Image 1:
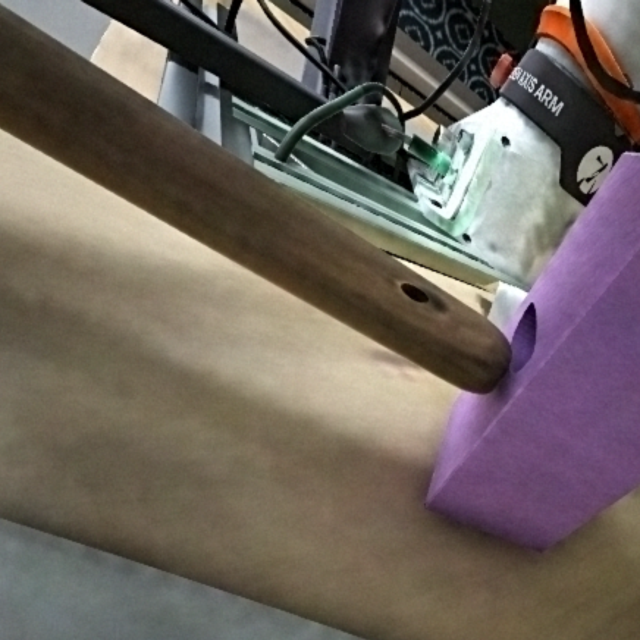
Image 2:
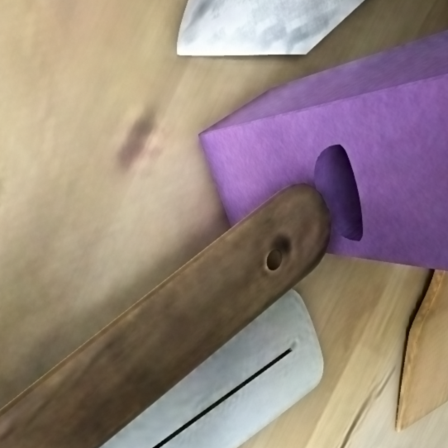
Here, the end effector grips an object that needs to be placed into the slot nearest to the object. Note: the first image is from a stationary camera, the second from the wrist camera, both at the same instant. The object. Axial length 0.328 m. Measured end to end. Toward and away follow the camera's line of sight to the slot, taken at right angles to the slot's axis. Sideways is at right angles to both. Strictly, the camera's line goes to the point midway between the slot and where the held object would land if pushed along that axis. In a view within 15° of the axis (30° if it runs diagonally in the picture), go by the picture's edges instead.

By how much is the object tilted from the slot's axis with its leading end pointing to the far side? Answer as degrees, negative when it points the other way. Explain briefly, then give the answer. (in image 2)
If it were straight, the object would be seen about 47° from end-on
It's seen about 46° from end-on
Its tail end leans 47 - 46 = 1° to the near side, so its leading end points to the far side
Answer: +1
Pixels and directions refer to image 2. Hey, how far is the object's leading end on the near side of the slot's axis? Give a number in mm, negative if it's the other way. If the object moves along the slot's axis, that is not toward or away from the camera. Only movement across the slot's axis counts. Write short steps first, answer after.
Image 2: leading end at [314, 213], slot at [337, 195]
Image 1: leading end at [500, 371], slot at [522, 338]
Let g be the gap along the axis, d the offset away from image 2's camera, and s the offset downward in image 2
s ≈ 0.0 mm
In image 2 it looks 7.3 mm out along the axis: 0.69 g + 0.72 d = 7.3
In image 1 it looks 0.4 mm out along the axis: 0.97 g - 0.06 d - 0.23 s = 0.4
Solving: g = 1.0 mm, d = 9.2 mm
Answer: -9.2
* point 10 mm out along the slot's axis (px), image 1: [485, 315]
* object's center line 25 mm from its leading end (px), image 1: [402, 311]
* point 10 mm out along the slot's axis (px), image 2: [312, 214]
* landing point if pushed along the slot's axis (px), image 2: [316, 211]
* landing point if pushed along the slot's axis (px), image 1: [504, 372]
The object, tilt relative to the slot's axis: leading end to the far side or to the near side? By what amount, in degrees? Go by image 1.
1 deg to the far side
